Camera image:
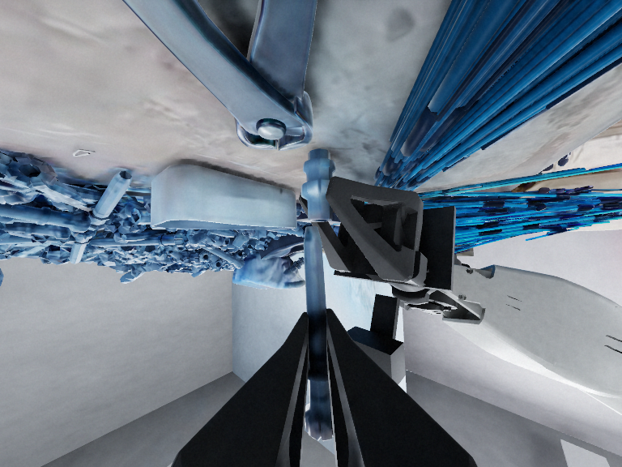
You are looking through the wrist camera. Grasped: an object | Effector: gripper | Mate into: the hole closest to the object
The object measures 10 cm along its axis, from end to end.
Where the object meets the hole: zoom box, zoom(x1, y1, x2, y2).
zoom(240, 170, 350, 280)
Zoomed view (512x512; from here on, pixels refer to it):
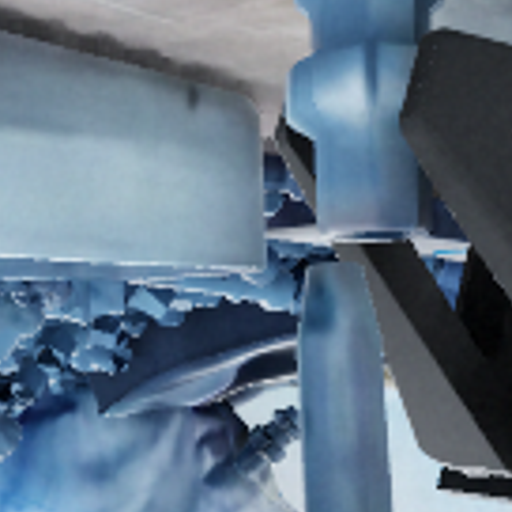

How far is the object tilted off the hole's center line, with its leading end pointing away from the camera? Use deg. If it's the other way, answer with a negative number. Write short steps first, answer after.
If it were straight, the object would be seen about 86° from end-on
It's seen about 79° from end-on
Its back end leans 86 - 79 = 7° closer to the camera, so its leading end points farther from the camera
Final answer: 7

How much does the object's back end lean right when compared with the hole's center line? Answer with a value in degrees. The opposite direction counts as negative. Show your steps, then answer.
Leading end at [334, 267]
20 mm back along its center line: [344, 433]
If it were straight, that would be at [339, 432]
The difference has a component of 5.6 px right
At about 8.3 px/mm, that's 5.6 / 8.3 = 0.7 mm
Its back end leans asin(0.7 / 20) = 2° that way, so its leading end points left
Final answer: 2
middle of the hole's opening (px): [375, 235]
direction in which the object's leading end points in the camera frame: [-0.06, -0.99, 0.16]
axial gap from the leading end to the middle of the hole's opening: 4.7 mm
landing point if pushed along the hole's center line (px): [333, 228]
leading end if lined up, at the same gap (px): [376, 271]
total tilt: 7 deg
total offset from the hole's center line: 10.7 mm
